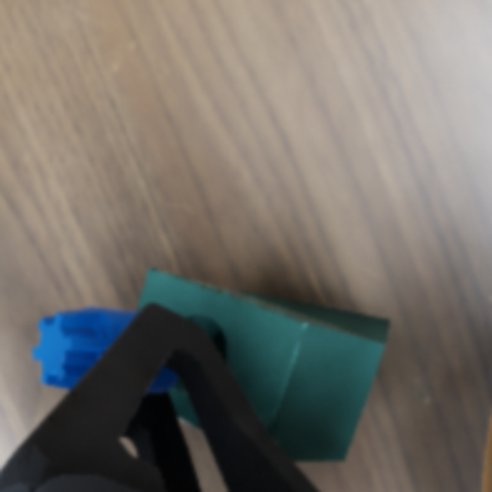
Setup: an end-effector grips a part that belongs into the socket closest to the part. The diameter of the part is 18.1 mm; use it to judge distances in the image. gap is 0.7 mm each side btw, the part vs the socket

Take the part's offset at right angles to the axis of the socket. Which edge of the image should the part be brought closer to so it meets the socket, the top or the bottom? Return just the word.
top
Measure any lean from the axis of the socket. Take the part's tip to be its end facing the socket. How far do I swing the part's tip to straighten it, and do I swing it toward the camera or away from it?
5°, away from the camera
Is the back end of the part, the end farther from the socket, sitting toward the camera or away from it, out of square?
Away from it
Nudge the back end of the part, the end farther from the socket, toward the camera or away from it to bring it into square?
Toward the camera
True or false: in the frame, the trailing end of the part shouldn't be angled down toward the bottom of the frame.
True
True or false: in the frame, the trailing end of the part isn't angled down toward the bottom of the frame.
False
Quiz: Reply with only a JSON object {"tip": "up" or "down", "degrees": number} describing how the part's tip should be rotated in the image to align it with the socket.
{"tip": "down", "degrees": 5}
